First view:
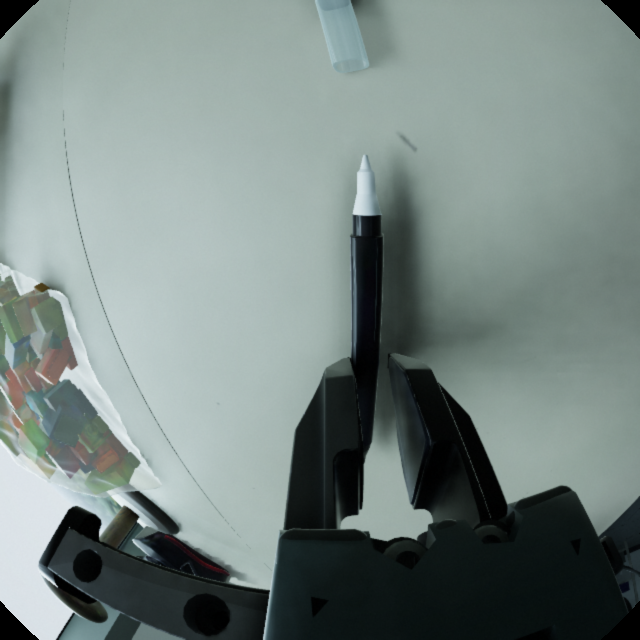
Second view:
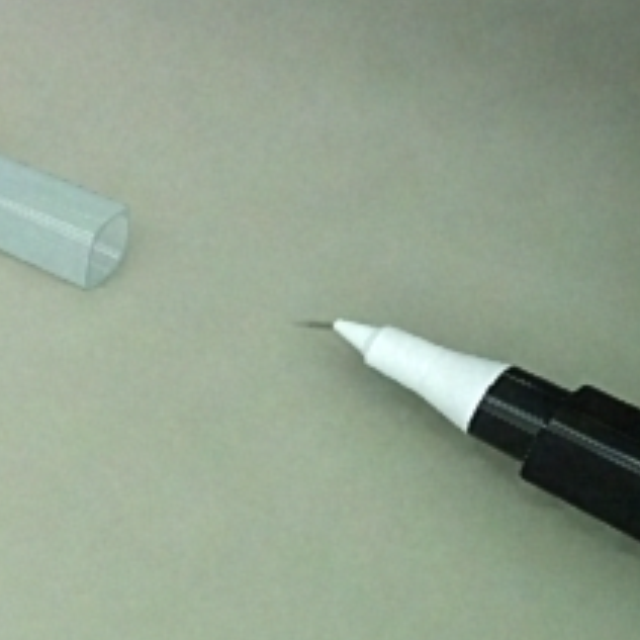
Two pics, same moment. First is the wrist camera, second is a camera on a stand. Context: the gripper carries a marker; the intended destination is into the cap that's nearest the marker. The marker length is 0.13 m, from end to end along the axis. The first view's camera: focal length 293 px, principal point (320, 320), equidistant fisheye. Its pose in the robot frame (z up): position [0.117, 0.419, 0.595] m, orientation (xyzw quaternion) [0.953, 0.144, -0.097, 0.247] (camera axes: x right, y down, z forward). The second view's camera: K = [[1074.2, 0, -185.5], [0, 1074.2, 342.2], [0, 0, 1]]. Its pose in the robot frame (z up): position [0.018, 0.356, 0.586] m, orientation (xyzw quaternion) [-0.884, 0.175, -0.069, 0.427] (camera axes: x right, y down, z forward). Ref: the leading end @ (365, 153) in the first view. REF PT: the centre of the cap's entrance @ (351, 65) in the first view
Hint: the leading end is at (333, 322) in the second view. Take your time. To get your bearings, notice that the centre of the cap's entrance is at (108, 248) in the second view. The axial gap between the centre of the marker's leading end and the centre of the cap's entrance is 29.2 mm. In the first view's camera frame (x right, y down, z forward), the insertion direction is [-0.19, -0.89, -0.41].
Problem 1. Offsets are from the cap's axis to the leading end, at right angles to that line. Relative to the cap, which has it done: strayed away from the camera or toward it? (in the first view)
toward

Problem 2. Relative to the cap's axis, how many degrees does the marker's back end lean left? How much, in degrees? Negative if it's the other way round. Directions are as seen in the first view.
8

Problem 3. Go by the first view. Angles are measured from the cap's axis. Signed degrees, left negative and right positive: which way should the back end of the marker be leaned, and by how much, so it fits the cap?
+8°
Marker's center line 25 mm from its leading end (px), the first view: (367, 239)
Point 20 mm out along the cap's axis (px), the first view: (365, 124)
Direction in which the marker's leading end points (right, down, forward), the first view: [-0.05, -0.90, -0.44]
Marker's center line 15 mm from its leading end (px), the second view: (466, 388)
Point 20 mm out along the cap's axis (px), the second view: (254, 310)
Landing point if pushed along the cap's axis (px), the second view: (107, 228)
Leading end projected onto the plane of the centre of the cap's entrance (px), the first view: (344, 62)

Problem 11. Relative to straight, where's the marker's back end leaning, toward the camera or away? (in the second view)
It's leaning toward the camera.

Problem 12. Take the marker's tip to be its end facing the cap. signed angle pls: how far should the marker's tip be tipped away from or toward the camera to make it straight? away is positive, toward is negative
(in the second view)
-7°
